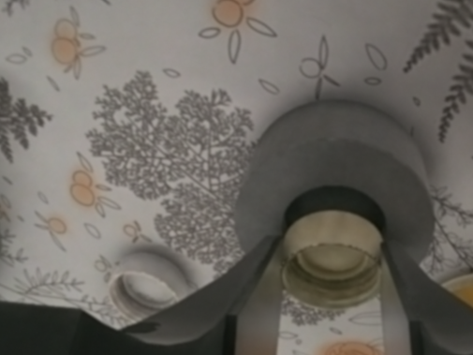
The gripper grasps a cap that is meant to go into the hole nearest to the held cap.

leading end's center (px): (333, 246)
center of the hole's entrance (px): (334, 230)
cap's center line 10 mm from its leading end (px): (332, 271)
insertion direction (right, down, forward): [0.04, -0.53, 0.85]
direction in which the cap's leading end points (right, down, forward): [0.03, -0.64, 0.76]
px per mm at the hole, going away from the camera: 2.6
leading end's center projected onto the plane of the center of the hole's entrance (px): (333, 238)
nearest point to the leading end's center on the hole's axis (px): (333, 238)
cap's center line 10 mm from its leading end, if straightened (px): (332, 267)
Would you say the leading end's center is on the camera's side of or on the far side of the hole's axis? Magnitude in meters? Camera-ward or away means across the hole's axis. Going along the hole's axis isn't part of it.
far side, 0.0030 m
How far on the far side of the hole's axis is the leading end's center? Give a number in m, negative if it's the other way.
+0.0030
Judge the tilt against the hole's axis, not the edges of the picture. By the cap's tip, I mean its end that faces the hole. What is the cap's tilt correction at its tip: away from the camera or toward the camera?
The tip needs 8° away from the camera.
